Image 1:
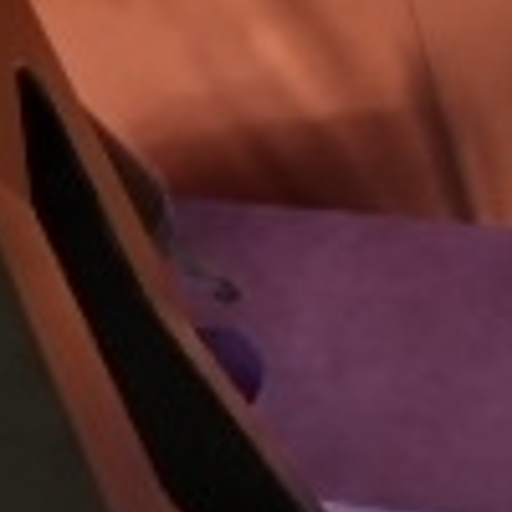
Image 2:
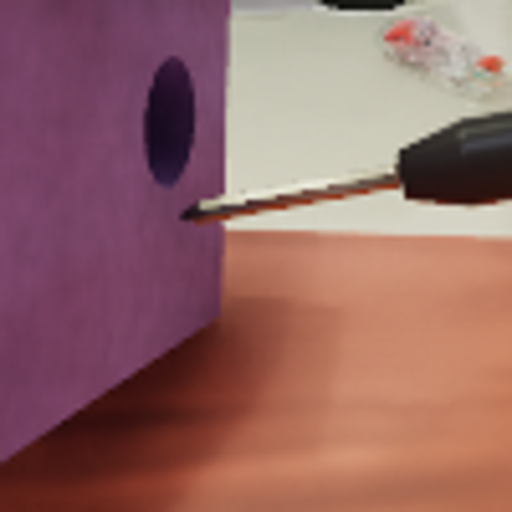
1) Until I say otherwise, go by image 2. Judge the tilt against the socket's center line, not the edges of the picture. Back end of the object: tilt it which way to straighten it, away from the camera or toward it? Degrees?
Toward the camera, 7°

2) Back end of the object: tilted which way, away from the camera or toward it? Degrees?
Away from the camera, 7°

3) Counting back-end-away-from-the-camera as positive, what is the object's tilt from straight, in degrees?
7 degrees

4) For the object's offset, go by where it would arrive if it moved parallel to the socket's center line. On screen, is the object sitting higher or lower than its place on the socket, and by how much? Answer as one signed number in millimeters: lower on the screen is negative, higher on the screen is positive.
-9.4 mm

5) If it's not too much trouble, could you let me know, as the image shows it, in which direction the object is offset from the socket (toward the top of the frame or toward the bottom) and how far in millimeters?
Toward the bottom of the frame, 9.4 mm

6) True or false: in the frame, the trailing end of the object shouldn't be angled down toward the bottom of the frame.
False

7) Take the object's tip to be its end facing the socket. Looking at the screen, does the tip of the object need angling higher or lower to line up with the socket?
Higher
